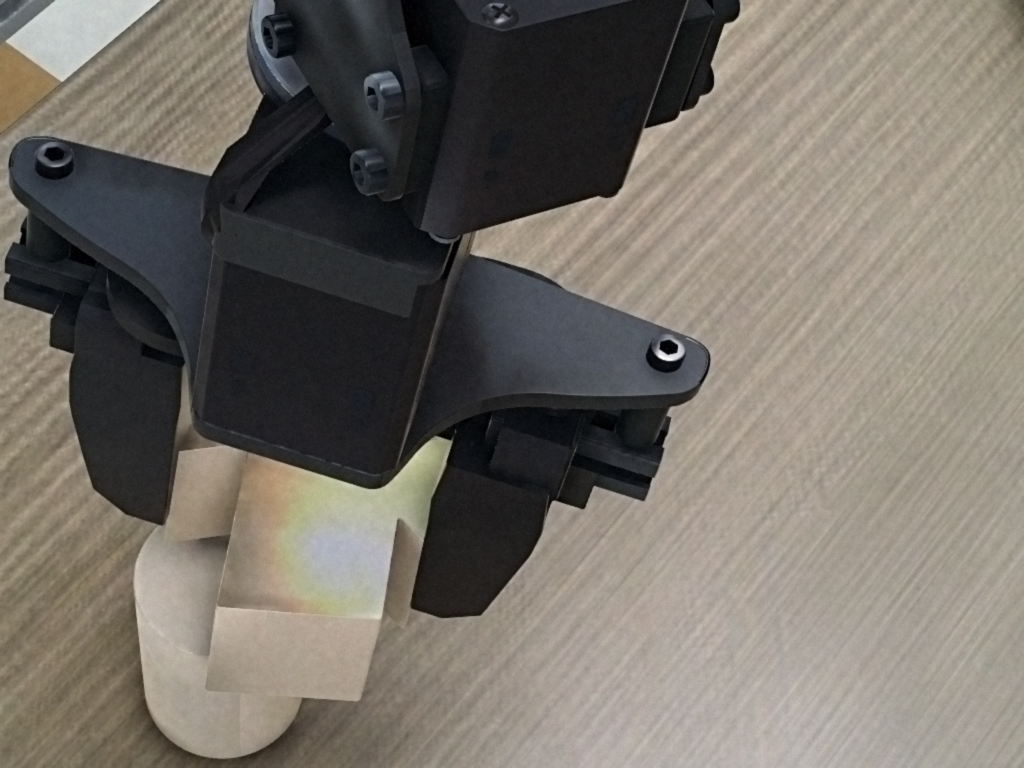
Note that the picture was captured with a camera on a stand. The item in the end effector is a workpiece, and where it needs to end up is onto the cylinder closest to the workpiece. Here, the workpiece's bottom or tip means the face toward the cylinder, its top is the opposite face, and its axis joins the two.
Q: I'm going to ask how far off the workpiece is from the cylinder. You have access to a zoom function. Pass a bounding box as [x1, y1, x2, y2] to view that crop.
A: [50, 208, 610, 768]
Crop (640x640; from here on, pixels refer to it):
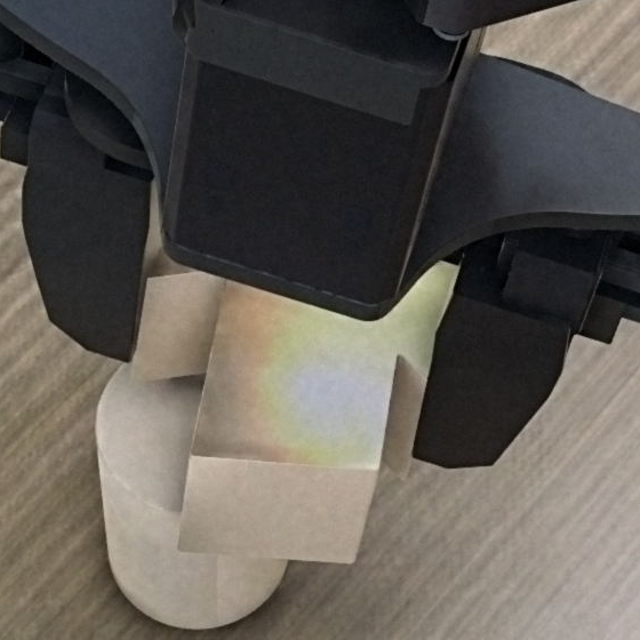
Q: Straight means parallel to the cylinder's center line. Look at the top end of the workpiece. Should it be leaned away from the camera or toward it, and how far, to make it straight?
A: Toward the camera, 2 degrees
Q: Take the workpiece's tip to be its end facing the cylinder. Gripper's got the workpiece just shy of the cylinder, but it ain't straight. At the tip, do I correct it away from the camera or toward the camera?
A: Away
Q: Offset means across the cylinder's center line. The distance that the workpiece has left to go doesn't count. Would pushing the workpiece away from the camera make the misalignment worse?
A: Yes
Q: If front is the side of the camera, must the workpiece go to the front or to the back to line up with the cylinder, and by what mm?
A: To the front, 5.7 mm.
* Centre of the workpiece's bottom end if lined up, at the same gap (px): (196, 410)
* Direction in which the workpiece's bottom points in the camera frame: [-0.17, 0.54, 0.82]
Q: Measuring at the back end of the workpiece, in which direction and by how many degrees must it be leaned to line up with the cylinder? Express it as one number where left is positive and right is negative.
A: +4°
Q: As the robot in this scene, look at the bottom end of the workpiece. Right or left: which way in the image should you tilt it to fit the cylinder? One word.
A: right
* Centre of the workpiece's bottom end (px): (289, 375)
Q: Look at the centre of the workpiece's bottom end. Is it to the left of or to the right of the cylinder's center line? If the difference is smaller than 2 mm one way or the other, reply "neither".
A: Right
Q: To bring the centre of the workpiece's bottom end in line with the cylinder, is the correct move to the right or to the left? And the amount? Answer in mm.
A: 13.5 mm left
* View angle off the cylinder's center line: 25 degrees
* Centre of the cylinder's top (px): (196, 421)
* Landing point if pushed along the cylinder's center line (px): (288, 387)
